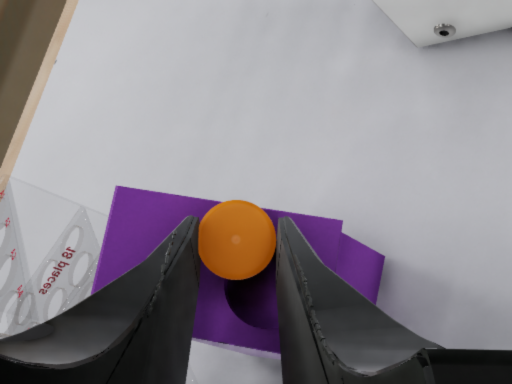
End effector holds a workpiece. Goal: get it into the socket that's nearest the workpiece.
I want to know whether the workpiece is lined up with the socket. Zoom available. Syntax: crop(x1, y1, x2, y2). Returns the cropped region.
crop(80, 100, 360, 380)
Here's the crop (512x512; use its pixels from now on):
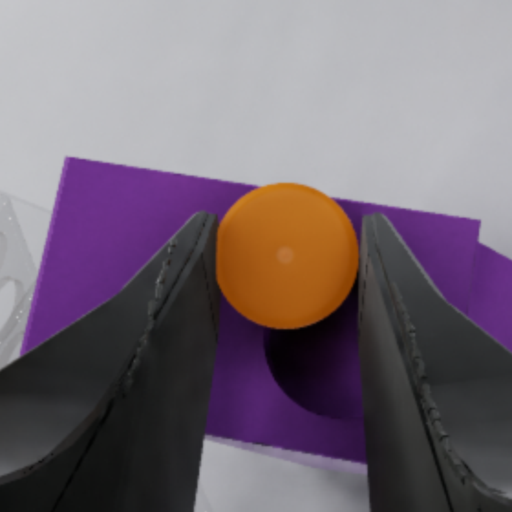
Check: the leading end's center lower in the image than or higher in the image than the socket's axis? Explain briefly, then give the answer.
Leading end at (288, 257), socket at (341, 337)
Gap along the axis ≈ 2.2 mm
Pushed straight in, it lands at (290, 259)
Its miss has a component of 78.2 px up in the image
Scale that way ≈ 6.61 px/mm
Offset = 78.2 / 6.61 = 11.8 mm
So: Higher
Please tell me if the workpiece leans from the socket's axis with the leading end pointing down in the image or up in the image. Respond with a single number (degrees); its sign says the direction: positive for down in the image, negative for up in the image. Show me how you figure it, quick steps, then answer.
Leading end at (288, 257)
10 mm back along its center line: (285, 254)
If it were straight, that would be at (280, 247)
The difference has a component of 7.1 px down in the image
At about 7.0 px/mm, that's 7.1 / 7.0 = 1.0 mm
Its rear end leans asin(1.0 / 10) = 6° that way, so its leading end points up in the image
So: -6
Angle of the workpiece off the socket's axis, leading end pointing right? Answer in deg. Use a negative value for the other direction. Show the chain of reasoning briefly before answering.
Leading end at (288, 257)
10 mm back along its center line: (285, 254)
If it were straight, that would be at (280, 247)
The difference has a component of 4.5 px right
At about 7.01 px/mm, that's 4.5 / 7.01 = 0.6 mm
Its rear end leans asin(0.6 / 10) = 3° that way, so its leading end points left
So: -3
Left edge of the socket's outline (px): (263, 337)
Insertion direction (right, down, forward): [0.08, 0.22, 0.97]
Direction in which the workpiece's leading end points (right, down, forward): [0.02, 0.12, 0.99]
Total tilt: 7°
